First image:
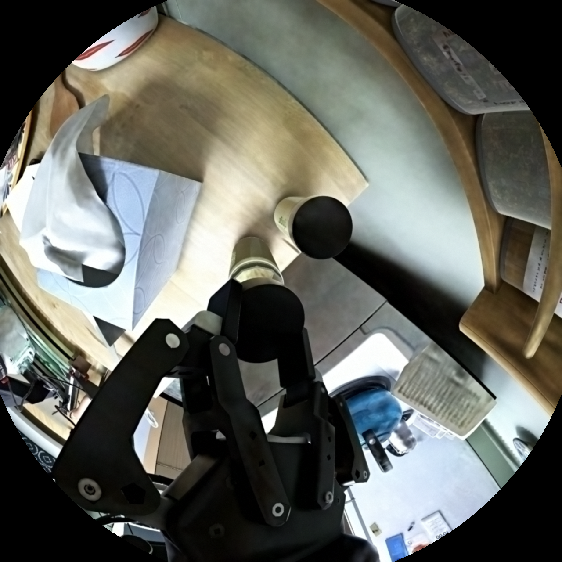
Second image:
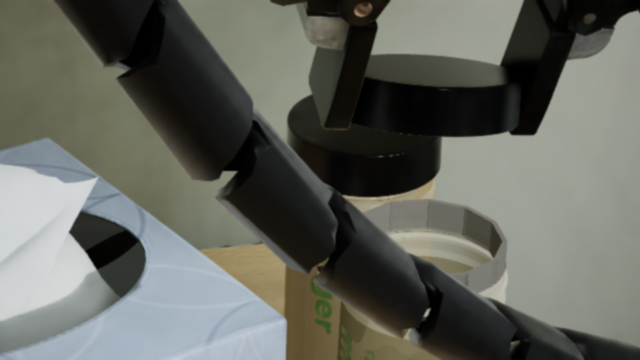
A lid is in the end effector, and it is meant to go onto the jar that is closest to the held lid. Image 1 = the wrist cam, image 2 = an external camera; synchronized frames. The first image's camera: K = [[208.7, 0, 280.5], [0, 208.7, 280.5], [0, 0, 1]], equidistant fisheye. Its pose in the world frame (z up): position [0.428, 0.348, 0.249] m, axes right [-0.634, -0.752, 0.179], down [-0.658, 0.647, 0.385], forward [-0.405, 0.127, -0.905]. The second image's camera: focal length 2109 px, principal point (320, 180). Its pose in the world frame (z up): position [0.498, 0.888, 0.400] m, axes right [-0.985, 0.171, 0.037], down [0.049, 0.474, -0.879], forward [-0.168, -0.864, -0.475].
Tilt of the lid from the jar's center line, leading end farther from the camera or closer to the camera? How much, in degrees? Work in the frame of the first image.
farther, 5.1 degrees
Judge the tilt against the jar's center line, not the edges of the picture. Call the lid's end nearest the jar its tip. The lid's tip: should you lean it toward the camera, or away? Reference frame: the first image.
toward
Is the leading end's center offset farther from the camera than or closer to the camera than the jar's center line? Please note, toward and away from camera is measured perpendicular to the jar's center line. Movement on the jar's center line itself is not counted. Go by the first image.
closer
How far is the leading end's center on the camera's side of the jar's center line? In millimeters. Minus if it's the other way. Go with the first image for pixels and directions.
2.4
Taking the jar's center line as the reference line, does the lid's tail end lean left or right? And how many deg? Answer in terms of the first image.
right, 14.3 degrees
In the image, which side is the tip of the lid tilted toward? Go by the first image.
Left
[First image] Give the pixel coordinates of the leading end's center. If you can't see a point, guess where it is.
(258, 317)
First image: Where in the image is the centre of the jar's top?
(257, 293)
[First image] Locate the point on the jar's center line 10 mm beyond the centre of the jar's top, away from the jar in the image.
(258, 299)
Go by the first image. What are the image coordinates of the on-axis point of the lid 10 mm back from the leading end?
(264, 324)
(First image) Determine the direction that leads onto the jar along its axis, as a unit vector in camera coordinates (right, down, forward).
[-0.18, -0.39, 0.91]
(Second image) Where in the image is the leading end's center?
(426, 117)
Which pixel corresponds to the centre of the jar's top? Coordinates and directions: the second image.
(428, 236)
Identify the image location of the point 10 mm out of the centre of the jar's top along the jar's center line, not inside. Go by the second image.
(430, 205)
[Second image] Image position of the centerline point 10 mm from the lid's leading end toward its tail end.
(428, 81)
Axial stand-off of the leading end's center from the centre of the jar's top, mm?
37.9 mm
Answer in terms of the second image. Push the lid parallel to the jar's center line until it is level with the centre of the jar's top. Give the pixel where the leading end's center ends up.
(417, 237)
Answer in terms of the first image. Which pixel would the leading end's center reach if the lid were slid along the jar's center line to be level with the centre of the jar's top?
(254, 290)
